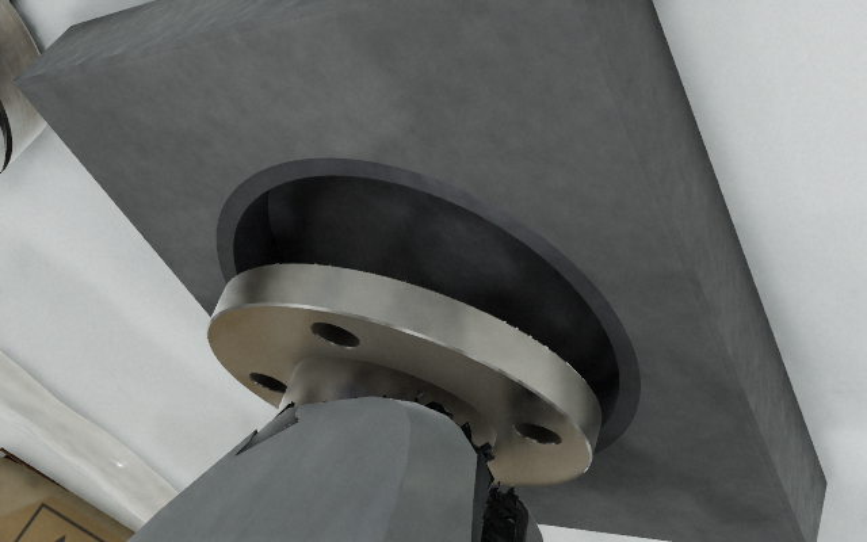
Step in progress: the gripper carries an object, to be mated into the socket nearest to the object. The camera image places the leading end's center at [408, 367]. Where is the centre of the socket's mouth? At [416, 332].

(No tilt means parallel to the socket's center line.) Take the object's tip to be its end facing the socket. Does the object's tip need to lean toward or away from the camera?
It needs to lean away from the camera.
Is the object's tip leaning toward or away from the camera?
It's leaning toward the camera.
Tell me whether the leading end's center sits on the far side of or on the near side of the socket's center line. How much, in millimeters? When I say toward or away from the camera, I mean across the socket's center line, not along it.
Near side, 1.3 mm
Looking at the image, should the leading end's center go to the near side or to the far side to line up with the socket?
Far side
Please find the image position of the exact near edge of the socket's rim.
[477, 214]
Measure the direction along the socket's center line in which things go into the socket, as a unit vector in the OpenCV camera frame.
[0.39, -0.72, 0.58]
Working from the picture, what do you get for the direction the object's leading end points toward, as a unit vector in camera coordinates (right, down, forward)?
[0.31, -0.85, 0.44]
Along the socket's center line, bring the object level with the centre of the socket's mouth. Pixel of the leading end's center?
[426, 332]
